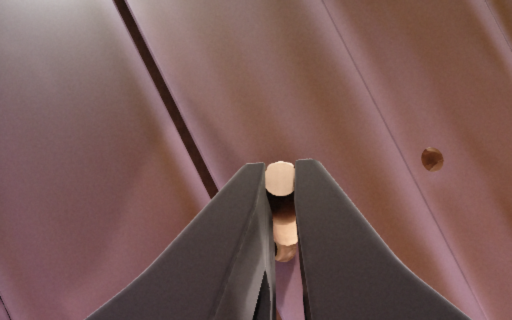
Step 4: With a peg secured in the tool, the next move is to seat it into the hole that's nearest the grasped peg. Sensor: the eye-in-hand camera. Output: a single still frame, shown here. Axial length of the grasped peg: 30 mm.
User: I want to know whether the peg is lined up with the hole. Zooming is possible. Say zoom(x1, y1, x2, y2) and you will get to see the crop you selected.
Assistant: zoom(210, 130, 400, 320)
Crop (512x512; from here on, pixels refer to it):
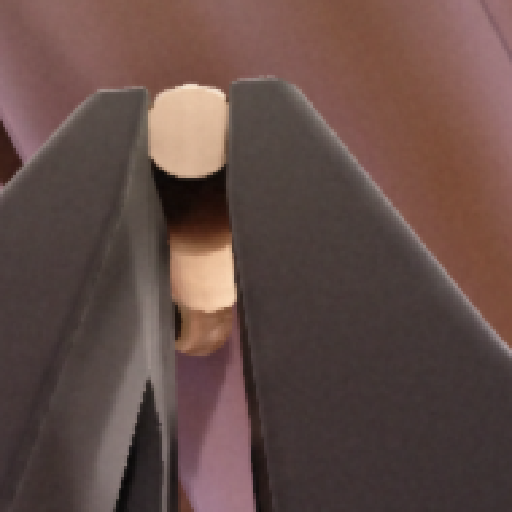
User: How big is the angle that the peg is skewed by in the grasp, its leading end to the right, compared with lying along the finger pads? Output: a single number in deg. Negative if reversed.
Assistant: -2
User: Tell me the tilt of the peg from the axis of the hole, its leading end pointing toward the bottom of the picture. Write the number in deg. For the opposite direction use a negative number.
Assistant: 13
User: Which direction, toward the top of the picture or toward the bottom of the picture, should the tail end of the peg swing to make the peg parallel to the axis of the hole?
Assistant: Down
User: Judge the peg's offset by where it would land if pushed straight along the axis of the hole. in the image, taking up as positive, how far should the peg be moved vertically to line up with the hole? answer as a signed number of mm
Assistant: -2.9 mm
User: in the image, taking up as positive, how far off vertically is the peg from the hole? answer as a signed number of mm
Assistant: +2.9 mm
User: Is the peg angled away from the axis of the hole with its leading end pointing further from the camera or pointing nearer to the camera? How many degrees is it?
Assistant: 18° further
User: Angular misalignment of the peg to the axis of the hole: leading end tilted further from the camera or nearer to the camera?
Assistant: Further
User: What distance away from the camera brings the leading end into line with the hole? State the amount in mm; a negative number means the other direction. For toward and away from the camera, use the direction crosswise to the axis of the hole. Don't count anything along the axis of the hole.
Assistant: 0.4
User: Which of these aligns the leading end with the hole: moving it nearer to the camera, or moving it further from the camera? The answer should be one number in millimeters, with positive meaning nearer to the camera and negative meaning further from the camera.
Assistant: -0.4
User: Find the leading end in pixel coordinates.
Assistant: [208, 273]
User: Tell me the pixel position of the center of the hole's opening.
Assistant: [197, 317]
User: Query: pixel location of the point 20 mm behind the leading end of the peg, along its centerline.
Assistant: [198, 190]
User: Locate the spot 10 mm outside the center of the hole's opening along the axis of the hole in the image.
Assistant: [244, 312]
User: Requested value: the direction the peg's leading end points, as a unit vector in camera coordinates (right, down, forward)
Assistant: [0.08, 0.35, 0.93]
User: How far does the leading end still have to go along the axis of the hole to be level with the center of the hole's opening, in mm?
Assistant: 5.2 mm
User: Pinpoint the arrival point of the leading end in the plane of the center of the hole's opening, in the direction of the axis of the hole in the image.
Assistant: [185, 277]
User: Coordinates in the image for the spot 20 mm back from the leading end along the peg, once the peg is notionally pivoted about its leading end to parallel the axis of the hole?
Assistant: [321, 252]
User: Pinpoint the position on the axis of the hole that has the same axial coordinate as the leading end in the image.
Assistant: [220, 315]
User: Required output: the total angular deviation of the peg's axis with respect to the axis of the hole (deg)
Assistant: 22
